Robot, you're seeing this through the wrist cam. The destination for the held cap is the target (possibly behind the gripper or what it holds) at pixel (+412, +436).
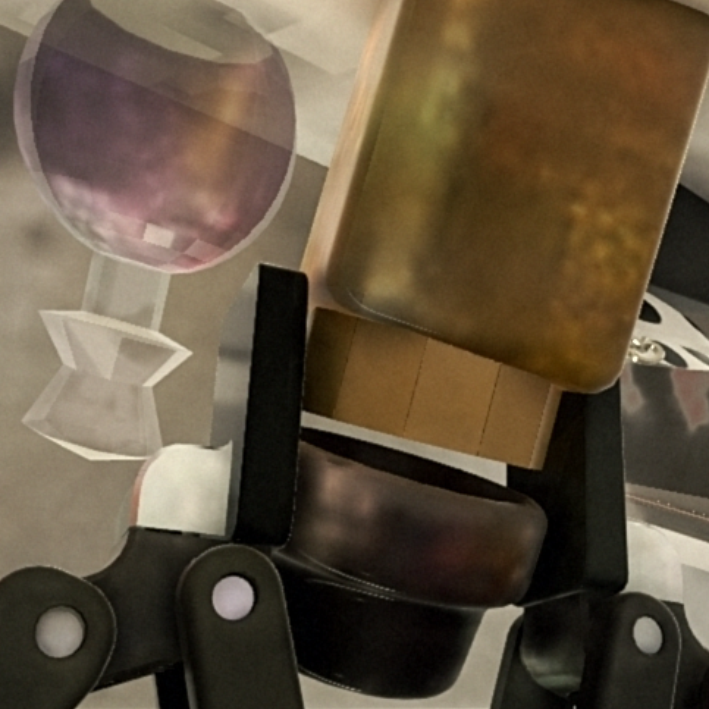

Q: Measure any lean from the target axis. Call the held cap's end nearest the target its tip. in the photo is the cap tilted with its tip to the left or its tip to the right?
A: right

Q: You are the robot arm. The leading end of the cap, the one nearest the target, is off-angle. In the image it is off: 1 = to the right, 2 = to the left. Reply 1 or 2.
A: 1

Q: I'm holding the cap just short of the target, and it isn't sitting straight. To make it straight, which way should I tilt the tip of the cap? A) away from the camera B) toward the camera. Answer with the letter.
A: A

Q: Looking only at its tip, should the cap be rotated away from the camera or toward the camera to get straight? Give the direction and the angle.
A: Away from the camera, 3°
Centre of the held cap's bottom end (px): (401, 460)
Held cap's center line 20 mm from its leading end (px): (363, 586)
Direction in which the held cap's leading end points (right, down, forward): [0.28, -0.96, -0.08]
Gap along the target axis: 3.9 mm
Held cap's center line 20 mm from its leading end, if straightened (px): (368, 588)
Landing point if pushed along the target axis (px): (407, 435)
